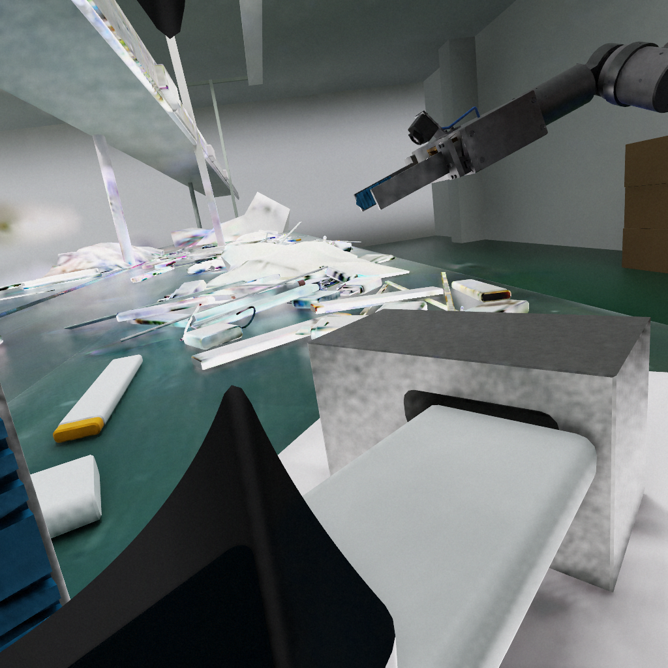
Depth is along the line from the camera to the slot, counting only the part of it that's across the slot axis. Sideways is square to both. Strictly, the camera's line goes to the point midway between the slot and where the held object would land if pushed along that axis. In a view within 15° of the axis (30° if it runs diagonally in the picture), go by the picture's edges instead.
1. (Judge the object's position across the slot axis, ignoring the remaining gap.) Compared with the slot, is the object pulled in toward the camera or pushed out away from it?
Pulled in
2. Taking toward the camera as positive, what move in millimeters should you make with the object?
-4.1 mm
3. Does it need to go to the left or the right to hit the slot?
left
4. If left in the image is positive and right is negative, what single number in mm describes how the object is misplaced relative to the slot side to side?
-7.7 mm
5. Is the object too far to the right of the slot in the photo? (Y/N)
Y
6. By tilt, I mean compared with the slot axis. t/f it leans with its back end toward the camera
true
